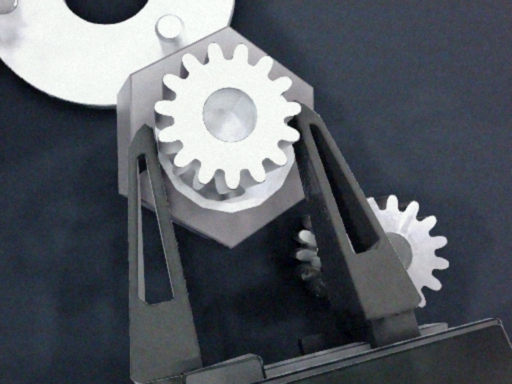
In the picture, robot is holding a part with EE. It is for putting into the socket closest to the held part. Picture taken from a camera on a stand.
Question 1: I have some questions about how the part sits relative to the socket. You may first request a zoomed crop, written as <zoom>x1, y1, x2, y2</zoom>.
<zoom>10, 0, 310, 300</zoom>
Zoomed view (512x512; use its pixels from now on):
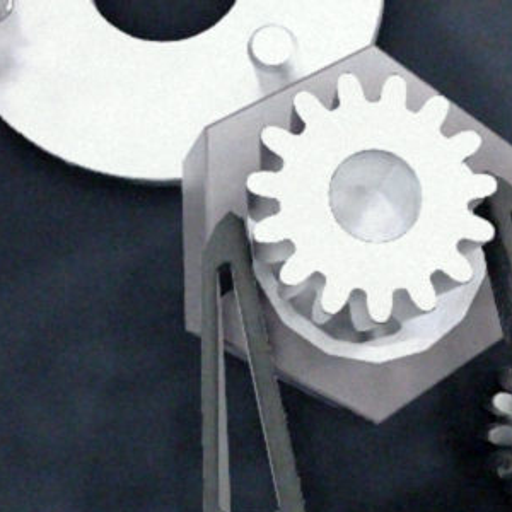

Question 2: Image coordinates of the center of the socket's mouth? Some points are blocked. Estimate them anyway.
(376,234)

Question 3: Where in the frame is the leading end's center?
(358,224)

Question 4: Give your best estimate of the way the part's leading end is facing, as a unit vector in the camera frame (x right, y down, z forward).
[-0.19, 0.05, 0.98]

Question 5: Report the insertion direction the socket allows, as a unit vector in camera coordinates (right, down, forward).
[-0.39, -0.02, 0.92]

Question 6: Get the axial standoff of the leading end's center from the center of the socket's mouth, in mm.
7 mm

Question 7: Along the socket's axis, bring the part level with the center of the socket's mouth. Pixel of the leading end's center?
(347,227)

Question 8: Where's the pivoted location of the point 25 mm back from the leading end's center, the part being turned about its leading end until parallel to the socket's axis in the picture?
(405,208)

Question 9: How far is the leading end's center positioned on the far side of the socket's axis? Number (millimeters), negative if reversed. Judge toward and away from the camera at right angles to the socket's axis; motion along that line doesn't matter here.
-6

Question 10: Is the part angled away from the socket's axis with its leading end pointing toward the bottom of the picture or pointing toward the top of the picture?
down

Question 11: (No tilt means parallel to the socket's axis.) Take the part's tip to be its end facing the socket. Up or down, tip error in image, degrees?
Down 8°

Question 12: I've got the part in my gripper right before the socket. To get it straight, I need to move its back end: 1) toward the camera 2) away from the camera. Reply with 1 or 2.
2

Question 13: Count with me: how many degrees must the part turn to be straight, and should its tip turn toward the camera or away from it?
10 degrees, toward the camera.

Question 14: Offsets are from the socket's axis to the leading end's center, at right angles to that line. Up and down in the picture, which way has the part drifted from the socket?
Up

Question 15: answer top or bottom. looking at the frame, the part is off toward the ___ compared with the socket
top
